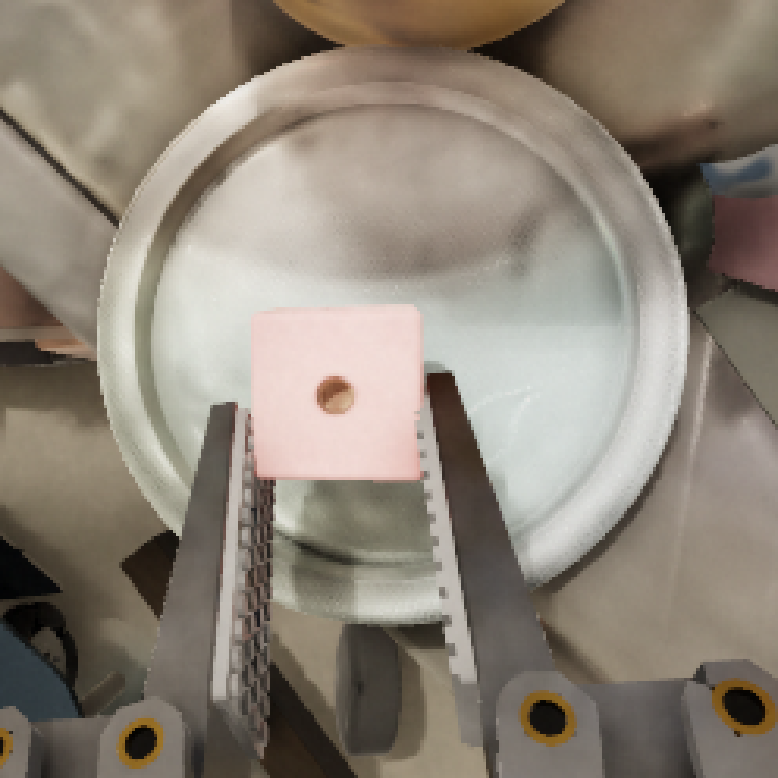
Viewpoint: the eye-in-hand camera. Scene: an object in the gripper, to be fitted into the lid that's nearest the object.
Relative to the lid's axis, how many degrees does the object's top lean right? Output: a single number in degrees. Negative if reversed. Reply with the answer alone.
1.7

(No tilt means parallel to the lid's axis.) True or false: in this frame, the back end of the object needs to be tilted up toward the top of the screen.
True

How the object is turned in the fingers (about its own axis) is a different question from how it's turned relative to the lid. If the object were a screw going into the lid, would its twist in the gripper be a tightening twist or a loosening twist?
It would be a tightening twist of 7.7 degrees.

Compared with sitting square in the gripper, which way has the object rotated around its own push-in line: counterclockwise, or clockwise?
It has rotated clockwise, by 7.7 degrees.

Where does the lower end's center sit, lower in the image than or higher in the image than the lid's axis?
Lower
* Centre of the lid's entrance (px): (371, 326)
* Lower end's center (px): (345, 376)
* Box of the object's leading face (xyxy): [274, 304, 417, 446]
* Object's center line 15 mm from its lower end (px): (340, 386)
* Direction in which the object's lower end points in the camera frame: [0.16, -0.10, 0.98]

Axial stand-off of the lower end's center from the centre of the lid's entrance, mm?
Hard to tell from nearly end-on: probably 7 to 25 mm. A side view would settle it.
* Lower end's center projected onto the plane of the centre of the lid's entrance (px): (350, 379)
